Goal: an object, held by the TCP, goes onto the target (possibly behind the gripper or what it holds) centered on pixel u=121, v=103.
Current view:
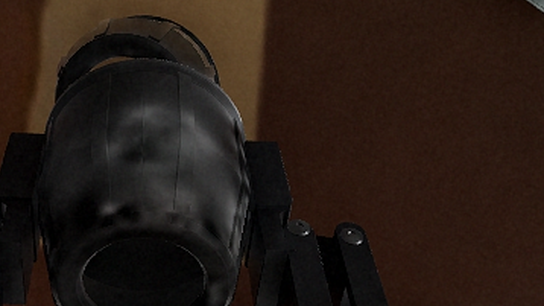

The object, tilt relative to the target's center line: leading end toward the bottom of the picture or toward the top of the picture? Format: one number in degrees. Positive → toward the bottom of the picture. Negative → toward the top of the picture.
-27

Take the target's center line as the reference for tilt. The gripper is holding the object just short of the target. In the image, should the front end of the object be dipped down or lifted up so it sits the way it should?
down
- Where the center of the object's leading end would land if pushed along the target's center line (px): [151, 140]
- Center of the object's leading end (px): [145, 146]
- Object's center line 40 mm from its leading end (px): [143, 265]

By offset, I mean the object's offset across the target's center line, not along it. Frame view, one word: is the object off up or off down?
down

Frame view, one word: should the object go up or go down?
up

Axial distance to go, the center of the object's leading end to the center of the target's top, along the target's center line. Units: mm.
Unclear from nearly end-on: about 0 to 16 mm. A side view would help.
